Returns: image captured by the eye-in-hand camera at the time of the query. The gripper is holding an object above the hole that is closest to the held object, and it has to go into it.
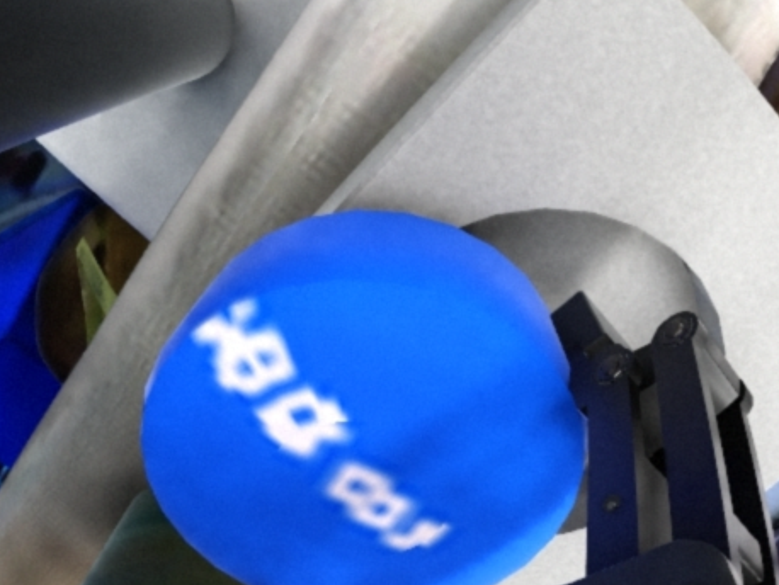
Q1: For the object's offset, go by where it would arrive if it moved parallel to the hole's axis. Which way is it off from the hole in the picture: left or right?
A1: Left
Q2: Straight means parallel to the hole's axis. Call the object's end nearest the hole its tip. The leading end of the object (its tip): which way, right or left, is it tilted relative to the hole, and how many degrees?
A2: Left, 3.7°
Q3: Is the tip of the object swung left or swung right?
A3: It's swung left.
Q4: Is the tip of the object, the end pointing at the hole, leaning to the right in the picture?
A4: No
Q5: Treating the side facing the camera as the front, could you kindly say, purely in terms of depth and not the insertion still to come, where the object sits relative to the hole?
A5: In front of it
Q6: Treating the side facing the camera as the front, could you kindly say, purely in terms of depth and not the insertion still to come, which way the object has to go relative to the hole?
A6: Toward the back
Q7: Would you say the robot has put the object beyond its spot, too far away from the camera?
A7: No
